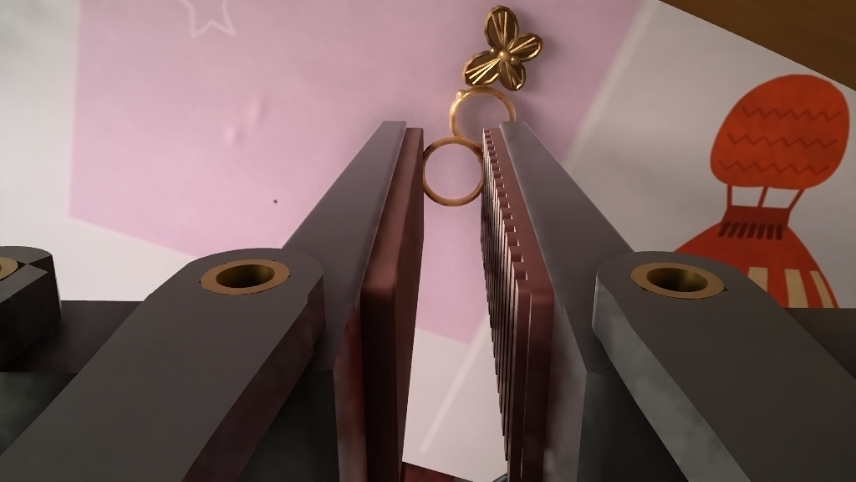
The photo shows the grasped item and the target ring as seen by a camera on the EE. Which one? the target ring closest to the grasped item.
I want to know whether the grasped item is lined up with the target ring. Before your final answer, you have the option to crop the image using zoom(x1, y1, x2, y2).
zoom(340, 30, 560, 250)
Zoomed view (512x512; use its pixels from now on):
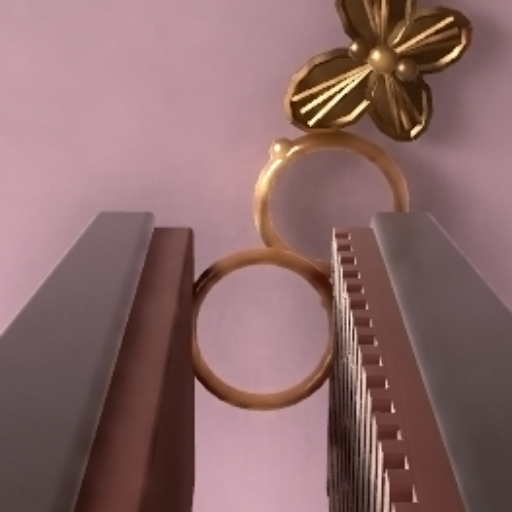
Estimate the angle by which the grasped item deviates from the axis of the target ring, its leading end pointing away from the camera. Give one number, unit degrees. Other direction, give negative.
16
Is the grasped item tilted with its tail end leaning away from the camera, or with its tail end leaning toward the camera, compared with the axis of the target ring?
toward
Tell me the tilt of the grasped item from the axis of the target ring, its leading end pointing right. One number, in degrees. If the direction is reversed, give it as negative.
-2
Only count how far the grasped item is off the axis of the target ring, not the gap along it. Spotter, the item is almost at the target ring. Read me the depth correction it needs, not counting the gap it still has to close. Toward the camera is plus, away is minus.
+5 mm
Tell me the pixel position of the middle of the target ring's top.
x=326, y=208
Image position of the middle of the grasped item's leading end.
x=266, y=325
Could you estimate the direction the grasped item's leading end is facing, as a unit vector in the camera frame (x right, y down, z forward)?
[0.03, -0.30, 0.95]
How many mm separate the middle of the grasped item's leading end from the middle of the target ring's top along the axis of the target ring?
11 mm
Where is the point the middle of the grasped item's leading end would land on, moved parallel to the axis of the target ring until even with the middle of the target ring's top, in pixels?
x=273, y=264
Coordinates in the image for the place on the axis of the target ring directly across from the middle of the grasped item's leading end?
x=323, y=266
